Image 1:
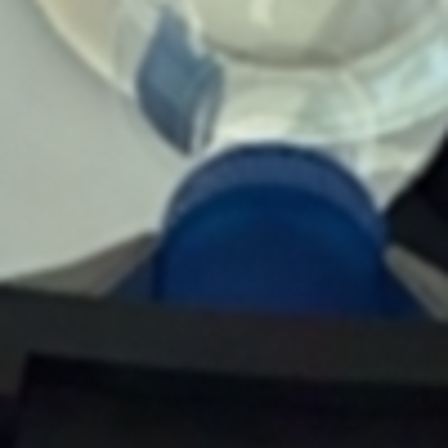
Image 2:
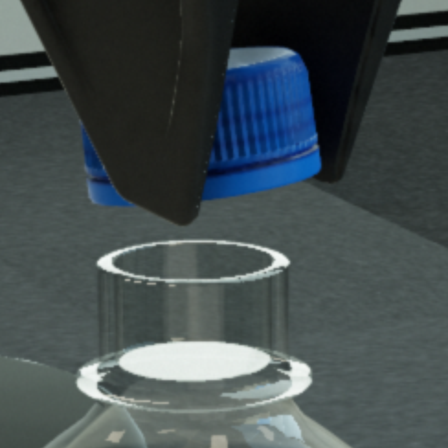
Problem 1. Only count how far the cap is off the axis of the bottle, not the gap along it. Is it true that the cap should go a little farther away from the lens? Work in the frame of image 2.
Yes

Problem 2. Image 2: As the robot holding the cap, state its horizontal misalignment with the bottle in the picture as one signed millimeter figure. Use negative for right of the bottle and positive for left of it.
-2 mm

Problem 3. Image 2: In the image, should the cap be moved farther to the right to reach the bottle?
No

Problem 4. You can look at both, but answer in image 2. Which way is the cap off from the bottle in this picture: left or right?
right

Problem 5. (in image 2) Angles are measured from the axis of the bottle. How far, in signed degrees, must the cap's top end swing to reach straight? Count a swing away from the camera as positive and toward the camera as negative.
-4°

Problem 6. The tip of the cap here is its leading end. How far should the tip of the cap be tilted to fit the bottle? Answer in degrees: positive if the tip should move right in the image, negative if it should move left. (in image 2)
-7°

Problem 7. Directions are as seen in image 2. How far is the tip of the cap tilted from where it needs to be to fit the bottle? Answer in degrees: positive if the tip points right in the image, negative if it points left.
+7°

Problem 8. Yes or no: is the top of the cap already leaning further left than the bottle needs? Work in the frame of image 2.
yes
